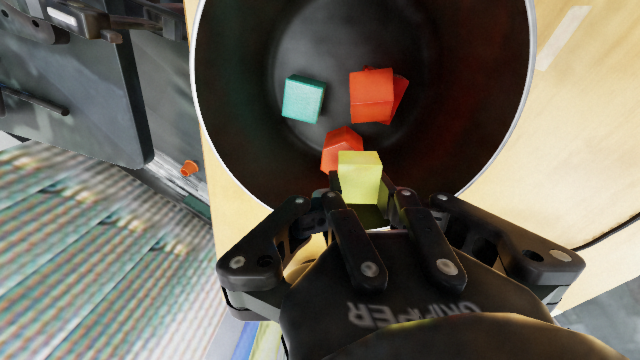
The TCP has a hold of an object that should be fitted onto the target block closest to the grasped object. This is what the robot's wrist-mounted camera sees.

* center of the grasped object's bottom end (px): (356, 168)
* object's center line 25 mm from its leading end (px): (358, 183)
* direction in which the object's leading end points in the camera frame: [0.08, -0.49, 0.87]
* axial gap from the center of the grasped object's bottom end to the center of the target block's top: 1.29 cm
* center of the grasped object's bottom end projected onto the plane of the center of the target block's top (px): (355, 161)

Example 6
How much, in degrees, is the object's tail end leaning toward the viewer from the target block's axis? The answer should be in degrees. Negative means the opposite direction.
5

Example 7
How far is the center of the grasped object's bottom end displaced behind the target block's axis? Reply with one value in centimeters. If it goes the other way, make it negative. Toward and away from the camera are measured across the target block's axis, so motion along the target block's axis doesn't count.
-0.18

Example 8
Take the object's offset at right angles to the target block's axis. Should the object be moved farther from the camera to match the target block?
Yes

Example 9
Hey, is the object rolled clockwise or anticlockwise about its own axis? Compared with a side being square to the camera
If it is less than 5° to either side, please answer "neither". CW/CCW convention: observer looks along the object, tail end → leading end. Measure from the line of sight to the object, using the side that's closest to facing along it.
clockwise
